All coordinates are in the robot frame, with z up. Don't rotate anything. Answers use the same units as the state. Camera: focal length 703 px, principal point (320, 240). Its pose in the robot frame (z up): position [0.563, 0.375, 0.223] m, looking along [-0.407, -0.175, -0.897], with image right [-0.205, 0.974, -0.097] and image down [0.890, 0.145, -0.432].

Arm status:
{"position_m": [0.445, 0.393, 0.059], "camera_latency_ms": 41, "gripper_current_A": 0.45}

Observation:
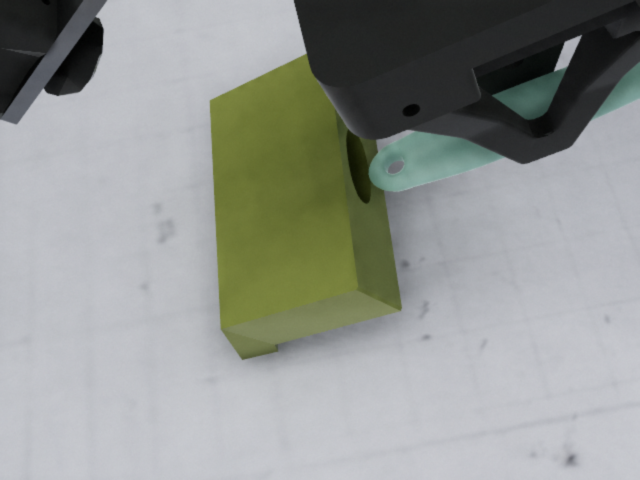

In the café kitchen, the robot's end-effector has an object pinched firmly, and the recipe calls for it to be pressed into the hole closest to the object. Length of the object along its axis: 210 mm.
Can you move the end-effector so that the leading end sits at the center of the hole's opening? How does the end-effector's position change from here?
[0.000, -0.003, 0.005]
